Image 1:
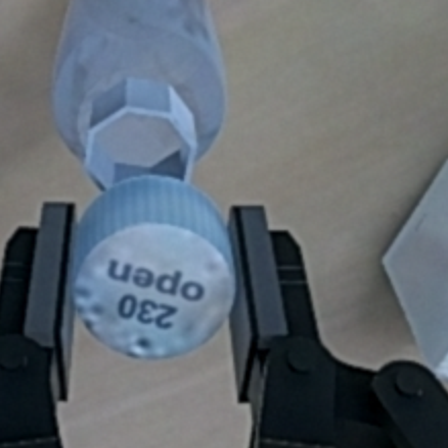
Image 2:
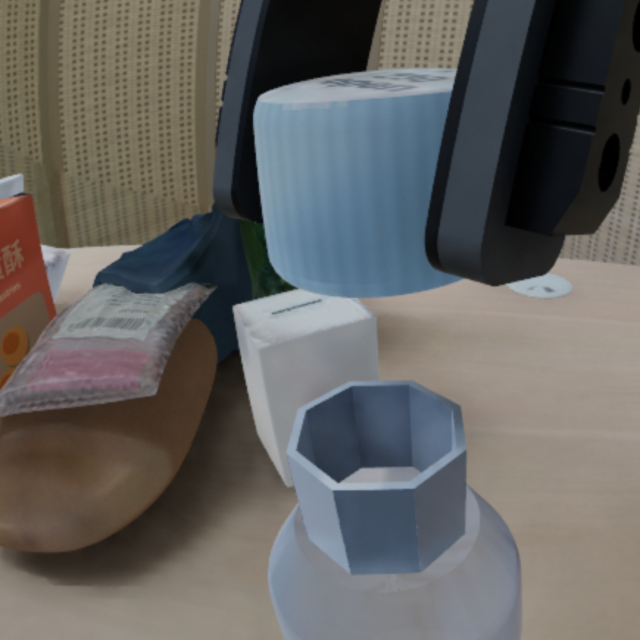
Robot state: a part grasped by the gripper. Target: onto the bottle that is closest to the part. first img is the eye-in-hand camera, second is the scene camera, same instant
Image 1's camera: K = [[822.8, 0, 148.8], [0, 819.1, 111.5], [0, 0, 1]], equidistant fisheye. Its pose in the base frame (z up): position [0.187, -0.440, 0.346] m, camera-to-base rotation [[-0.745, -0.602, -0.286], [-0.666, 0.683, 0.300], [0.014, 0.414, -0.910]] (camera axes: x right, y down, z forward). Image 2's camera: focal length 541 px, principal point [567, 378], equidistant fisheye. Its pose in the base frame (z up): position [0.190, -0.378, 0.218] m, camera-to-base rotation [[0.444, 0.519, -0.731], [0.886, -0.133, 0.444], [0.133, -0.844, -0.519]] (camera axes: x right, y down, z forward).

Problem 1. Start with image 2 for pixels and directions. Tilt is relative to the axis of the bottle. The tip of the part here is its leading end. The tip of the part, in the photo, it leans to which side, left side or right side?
right
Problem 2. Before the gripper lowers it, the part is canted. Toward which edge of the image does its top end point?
Left
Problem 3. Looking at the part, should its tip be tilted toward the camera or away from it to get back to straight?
toward
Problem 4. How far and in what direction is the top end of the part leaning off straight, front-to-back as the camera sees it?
5° toward the camera
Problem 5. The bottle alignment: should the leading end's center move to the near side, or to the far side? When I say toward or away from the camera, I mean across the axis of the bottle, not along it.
near side
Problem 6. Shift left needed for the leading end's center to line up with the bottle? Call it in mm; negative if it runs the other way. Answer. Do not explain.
3.0
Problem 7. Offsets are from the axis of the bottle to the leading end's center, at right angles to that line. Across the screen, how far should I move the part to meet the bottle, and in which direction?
3.0 mm to the left
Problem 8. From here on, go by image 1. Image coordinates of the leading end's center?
[151, 244]
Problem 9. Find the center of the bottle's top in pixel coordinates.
[139, 158]
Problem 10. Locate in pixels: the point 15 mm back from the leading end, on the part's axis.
[153, 277]
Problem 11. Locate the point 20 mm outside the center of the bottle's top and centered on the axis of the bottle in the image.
[140, 199]
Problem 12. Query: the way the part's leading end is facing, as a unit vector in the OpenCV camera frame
[-0.02, -0.30, 0.95]
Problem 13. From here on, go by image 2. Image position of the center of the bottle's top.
[376, 428]
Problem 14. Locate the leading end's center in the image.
[390, 239]
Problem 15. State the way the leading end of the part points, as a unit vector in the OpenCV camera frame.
[-0.08, 0.78, 0.61]
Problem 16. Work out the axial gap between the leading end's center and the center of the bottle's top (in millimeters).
26.8 mm
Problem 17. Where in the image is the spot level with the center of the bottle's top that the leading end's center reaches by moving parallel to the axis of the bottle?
[393, 399]
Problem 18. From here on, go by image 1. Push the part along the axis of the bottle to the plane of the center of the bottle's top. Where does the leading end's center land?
[149, 185]
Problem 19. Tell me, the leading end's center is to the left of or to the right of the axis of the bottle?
right
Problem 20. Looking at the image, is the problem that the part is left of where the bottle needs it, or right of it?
It's right of it.
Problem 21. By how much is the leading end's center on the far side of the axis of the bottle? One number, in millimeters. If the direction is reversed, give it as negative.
7.7
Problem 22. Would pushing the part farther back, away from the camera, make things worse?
Yes
